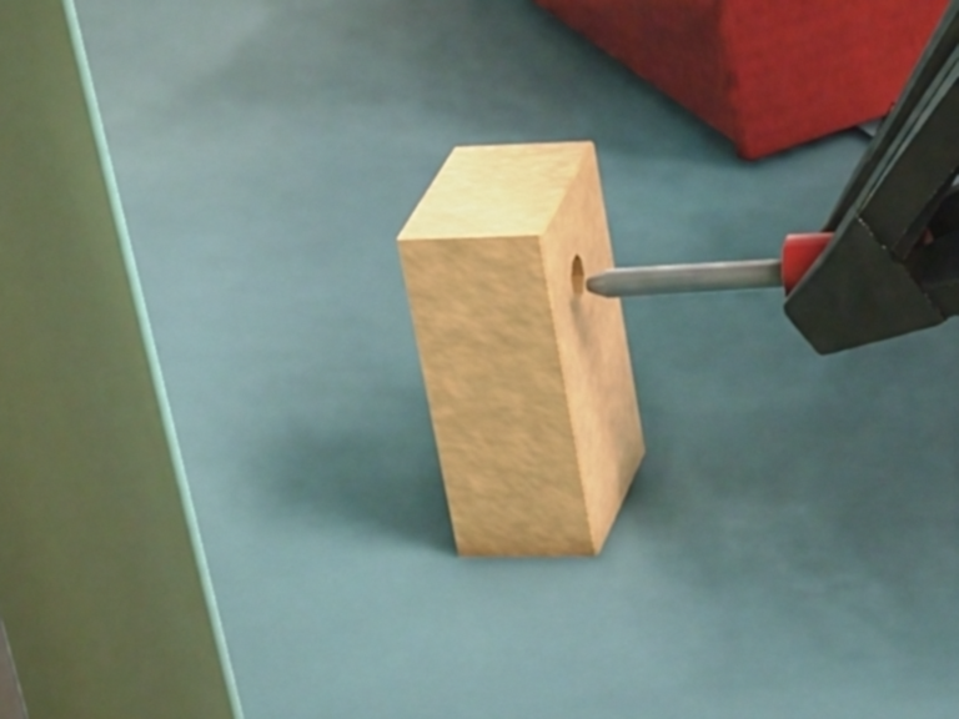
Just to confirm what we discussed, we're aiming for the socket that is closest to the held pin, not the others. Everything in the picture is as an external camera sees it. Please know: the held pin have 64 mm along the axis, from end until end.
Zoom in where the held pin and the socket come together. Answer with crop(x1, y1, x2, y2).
crop(470, 120, 750, 400)
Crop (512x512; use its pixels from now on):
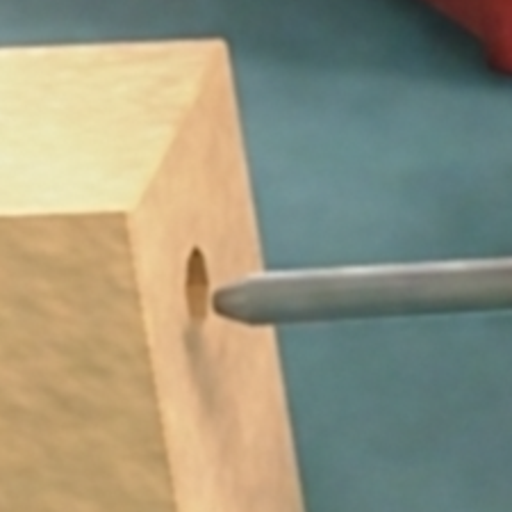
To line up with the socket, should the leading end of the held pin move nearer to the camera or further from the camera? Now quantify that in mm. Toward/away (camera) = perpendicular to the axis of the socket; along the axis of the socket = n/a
Further, 8.4 mm
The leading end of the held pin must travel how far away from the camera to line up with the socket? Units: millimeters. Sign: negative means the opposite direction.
8.4
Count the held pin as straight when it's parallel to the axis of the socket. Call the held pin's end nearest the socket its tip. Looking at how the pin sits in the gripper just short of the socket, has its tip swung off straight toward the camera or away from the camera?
Its tip has swung 3.0° toward the camera.
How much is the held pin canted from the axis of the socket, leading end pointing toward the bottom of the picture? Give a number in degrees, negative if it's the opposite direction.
1.5
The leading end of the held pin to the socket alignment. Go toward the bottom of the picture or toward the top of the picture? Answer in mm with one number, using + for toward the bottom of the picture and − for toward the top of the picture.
-1.5
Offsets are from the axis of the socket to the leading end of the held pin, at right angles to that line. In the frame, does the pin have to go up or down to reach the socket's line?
It has to go up in the frame.
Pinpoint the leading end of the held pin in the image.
(213, 302)
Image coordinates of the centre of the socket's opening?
(197, 288)
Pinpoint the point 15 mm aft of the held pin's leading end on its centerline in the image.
(357, 294)
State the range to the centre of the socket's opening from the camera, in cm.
67.2 cm
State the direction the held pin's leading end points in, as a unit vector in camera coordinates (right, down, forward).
[-0.96, 0.05, 0.26]
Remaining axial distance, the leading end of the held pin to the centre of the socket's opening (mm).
4.1 mm
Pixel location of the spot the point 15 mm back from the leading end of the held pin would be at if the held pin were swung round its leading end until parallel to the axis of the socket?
(355, 298)
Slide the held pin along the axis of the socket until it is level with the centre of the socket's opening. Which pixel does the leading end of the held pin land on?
(174, 303)
